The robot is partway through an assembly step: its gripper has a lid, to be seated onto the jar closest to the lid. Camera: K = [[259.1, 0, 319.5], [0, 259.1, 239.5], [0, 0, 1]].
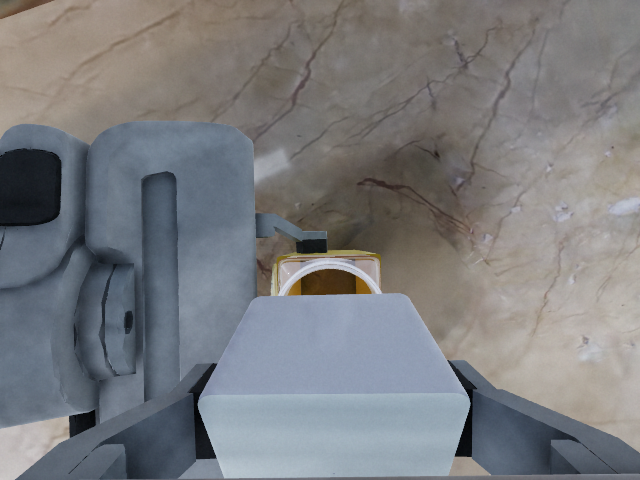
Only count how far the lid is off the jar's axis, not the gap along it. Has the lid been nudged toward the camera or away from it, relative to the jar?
Away from it
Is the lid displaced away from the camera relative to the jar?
Yes
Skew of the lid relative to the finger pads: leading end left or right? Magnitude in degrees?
right, 1°
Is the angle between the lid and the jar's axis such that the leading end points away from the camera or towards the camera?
towards
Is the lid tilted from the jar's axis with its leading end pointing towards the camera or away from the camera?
towards
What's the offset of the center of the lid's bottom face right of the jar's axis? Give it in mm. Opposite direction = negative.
-0.5
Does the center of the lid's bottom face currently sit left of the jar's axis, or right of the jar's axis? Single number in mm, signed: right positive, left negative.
-0.5
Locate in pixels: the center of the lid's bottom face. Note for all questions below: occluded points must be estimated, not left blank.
[331, 353]
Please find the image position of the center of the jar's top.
[330, 322]
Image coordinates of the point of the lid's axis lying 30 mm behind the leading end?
[333, 450]
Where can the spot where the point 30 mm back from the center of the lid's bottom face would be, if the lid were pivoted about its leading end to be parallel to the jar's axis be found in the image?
[333, 404]
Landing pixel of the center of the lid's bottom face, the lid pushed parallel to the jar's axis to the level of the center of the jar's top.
[330, 338]
